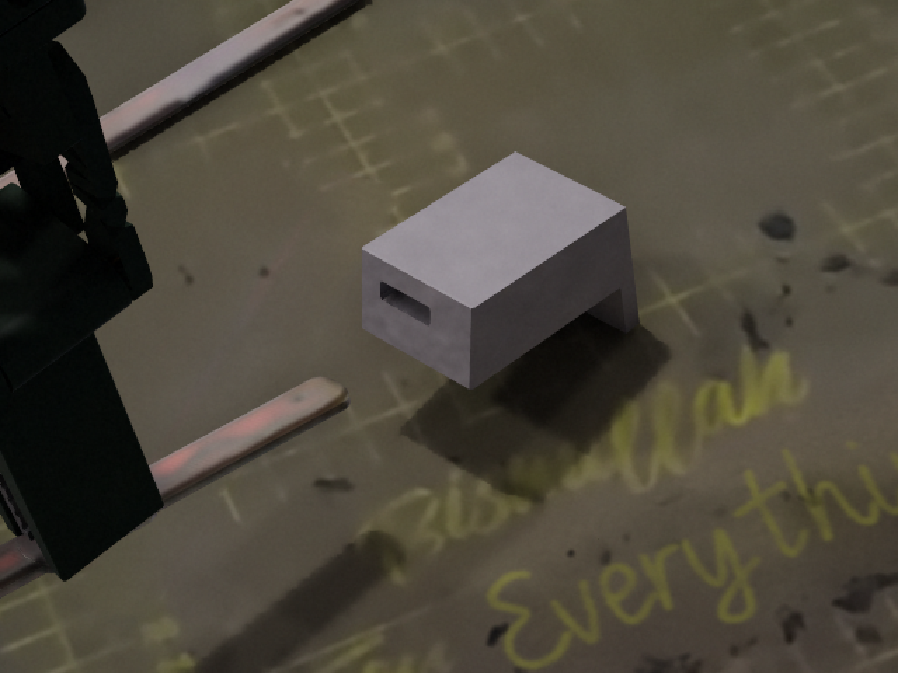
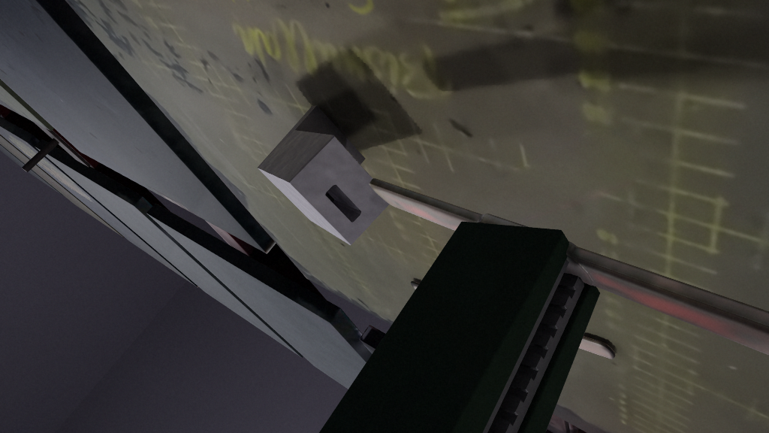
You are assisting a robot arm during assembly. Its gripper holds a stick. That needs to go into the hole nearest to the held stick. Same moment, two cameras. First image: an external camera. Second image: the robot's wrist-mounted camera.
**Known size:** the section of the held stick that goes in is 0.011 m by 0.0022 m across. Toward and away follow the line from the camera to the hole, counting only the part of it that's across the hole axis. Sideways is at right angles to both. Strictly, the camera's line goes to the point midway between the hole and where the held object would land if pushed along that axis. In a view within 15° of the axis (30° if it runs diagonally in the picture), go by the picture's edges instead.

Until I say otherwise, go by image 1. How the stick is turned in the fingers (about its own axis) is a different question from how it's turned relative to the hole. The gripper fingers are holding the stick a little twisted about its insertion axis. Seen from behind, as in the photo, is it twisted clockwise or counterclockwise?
Counterclockwise

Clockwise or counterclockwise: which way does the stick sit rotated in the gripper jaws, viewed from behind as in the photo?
Counterclockwise

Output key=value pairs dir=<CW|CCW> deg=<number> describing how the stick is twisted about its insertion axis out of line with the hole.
dir=CCW deg=5

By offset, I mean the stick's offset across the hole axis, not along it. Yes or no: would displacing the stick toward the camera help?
Yes

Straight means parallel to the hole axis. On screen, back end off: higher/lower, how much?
Higher, 4°

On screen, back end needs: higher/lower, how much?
Lower, 4°

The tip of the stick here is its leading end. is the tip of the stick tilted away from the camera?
no

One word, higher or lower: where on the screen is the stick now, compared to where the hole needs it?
lower
